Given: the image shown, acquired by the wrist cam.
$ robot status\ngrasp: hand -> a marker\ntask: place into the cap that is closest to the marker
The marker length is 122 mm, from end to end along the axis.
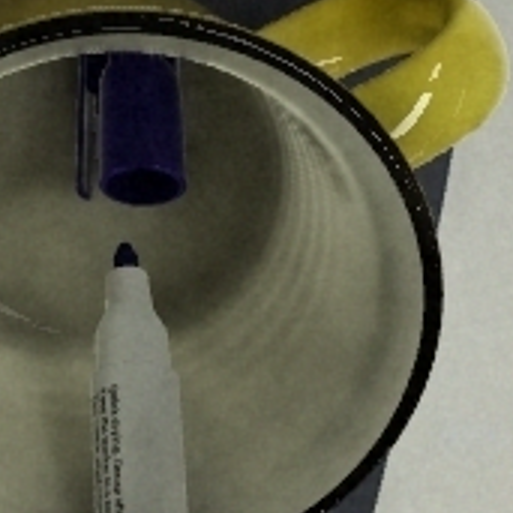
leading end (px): (124, 242)
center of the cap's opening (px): (142, 186)
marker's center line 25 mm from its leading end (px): (133, 362)
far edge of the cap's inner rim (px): (142, 204)
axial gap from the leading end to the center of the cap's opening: 10.1 mm
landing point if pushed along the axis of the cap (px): (124, 195)
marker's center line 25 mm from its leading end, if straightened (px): (125, 370)

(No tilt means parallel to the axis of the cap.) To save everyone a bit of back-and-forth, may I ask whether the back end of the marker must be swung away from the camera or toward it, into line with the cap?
Away

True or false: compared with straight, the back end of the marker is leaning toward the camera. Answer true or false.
true

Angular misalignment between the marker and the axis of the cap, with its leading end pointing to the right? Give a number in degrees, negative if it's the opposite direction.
-3

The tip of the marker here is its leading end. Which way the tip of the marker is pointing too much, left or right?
It points too much to the left.

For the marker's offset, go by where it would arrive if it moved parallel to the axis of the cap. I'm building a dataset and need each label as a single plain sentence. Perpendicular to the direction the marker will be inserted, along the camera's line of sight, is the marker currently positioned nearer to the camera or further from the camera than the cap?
It is positioned further from the camera.

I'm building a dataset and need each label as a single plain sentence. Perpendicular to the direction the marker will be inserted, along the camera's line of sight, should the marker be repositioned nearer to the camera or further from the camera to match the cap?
It should be repositioned nearer to the camera.
